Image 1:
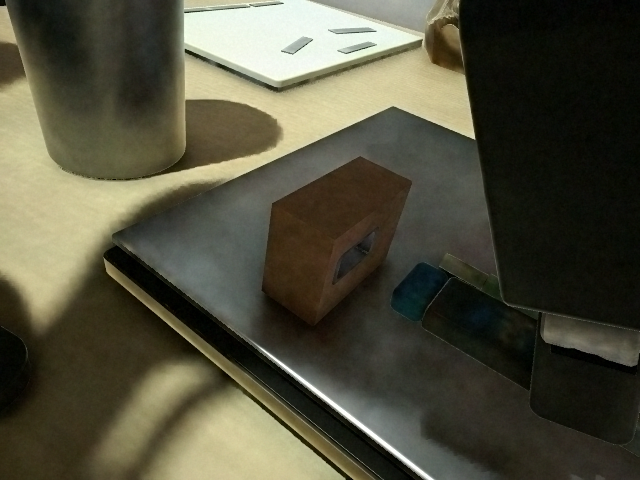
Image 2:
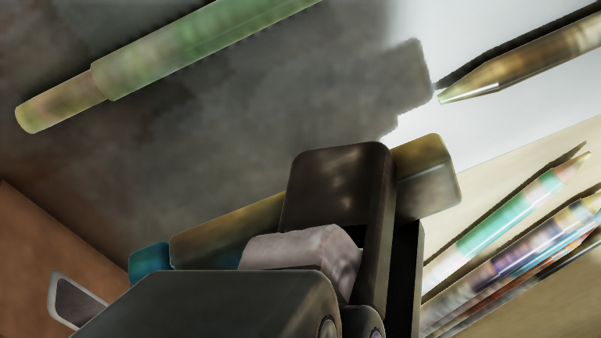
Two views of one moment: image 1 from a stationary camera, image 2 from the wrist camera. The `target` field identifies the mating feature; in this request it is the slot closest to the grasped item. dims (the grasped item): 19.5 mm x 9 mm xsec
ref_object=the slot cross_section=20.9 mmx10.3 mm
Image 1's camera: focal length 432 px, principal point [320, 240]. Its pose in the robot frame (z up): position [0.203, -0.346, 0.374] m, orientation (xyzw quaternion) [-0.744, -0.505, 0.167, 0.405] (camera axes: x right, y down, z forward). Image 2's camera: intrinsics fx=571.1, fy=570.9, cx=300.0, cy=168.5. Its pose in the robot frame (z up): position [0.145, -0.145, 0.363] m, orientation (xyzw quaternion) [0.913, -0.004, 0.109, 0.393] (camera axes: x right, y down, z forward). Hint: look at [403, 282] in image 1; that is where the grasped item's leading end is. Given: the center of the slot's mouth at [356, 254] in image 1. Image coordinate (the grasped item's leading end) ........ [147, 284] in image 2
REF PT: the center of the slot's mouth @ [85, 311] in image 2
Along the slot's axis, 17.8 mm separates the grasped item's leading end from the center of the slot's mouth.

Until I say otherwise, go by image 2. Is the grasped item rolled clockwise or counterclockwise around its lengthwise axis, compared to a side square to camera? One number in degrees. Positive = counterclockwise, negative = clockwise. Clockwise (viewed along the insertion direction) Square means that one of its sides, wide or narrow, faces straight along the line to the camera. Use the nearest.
-33
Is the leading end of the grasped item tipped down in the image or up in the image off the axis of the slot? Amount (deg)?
2° up
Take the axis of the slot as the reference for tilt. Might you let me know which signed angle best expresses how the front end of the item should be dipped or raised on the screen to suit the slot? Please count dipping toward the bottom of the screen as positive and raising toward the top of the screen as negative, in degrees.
+2°
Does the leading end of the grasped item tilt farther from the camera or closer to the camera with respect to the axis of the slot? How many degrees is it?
1° farther
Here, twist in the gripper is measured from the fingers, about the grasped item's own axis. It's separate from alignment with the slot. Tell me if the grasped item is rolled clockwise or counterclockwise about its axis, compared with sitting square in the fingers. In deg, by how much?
9° counterclockwise
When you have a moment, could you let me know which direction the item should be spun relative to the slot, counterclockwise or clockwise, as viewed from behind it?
Clockwise
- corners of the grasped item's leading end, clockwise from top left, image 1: [420, 257], [414, 275], [385, 308], [391, 289]
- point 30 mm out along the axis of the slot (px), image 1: [438, 302]
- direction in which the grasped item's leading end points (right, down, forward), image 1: [-0.79, -0.45, 0.41]
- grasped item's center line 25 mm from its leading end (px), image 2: [241, 248]
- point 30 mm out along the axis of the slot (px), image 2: [193, 265]
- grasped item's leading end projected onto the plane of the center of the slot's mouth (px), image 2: [84, 311]
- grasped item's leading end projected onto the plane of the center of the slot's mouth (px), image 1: [356, 254]
